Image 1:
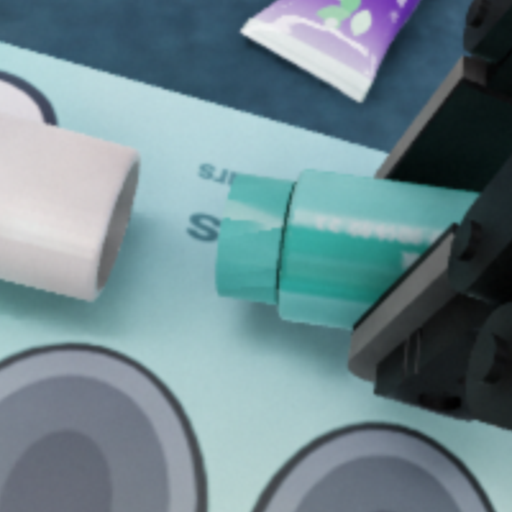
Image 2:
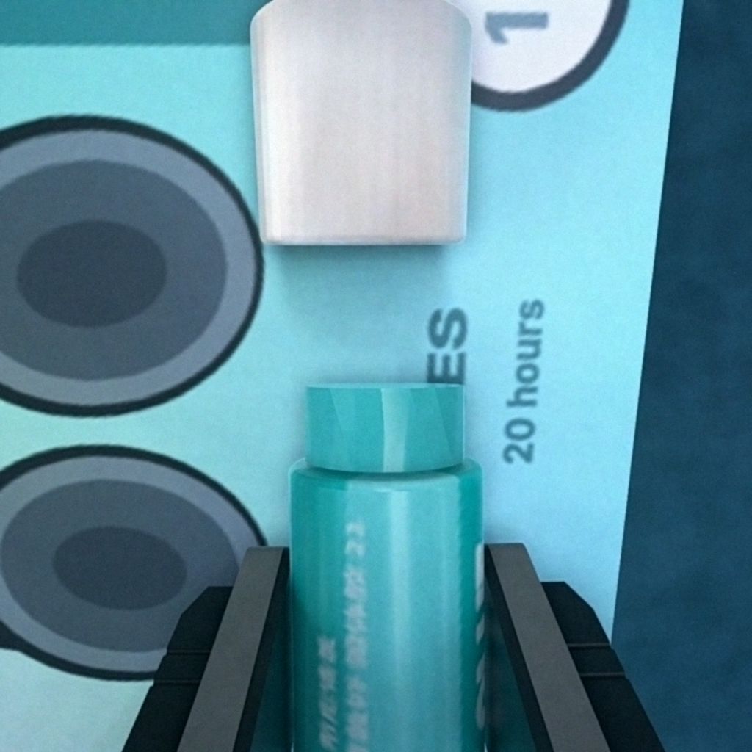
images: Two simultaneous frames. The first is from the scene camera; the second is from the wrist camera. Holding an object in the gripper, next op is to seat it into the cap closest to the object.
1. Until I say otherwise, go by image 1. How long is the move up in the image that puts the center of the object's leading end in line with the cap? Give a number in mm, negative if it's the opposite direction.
-3.3

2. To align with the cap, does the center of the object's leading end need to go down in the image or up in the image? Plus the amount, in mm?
Down, 3.3 mm

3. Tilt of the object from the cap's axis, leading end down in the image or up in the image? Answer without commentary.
Down

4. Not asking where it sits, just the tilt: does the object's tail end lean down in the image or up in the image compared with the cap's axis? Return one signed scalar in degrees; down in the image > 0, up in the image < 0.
-7

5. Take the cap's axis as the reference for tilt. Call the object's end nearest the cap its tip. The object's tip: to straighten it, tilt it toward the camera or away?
Toward, by 10°.

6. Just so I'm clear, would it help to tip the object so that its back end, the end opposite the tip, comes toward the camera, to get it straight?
No
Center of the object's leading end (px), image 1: (230, 234)
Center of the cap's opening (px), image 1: (118, 225)
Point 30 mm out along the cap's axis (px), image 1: (294, 271)
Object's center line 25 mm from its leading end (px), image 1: (377, 255)
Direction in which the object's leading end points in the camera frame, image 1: [-0.99, -0.14, 0.02]
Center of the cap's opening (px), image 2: (363, 244)
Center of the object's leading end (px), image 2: (384, 384)
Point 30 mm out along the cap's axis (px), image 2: (364, 464)
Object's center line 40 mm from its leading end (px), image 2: (387, 683)
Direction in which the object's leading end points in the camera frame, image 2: [-0.01, -1.00, -0.03]
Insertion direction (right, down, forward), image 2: [0.00, -0.97, -0.23]
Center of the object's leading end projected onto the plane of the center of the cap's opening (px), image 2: (384, 244)
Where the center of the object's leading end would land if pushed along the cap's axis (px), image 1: (124, 206)

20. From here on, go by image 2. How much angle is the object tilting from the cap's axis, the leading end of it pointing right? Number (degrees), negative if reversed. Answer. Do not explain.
-1

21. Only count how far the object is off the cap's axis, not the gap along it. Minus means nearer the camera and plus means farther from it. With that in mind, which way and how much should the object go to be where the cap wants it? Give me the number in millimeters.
+1.9 mm

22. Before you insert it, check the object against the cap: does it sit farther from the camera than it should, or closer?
Closer

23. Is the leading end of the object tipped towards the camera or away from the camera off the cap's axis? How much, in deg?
Away, 12°
